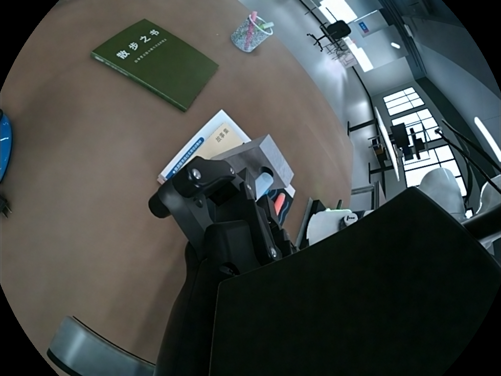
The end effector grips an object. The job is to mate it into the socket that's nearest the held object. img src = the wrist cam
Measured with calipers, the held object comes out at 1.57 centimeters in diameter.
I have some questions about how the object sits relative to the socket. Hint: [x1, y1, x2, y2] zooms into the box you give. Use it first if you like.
[220, 130, 320, 230]
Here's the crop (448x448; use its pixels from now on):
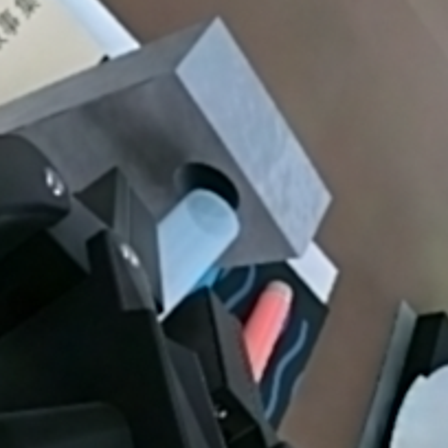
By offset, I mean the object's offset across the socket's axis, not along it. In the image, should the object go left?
Yes
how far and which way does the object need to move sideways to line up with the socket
4.4 mm left
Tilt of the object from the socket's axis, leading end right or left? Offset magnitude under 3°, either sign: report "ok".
Right
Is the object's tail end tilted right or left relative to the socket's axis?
Left
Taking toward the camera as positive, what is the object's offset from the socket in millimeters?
-4.6 mm
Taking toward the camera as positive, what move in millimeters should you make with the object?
4.6 mm
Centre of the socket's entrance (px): x=206, y=190
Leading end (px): x=212, y=215
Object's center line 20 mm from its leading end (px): x=163, y=266
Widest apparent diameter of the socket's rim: 72 px
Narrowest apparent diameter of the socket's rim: 46 px
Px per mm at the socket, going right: 4.1
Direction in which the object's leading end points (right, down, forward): [0.61, -0.62, 0.50]
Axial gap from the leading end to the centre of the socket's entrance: 2.0 mm
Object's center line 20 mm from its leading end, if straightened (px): x=176, y=273
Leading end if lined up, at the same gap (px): x=203, y=195
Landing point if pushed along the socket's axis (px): x=215, y=210
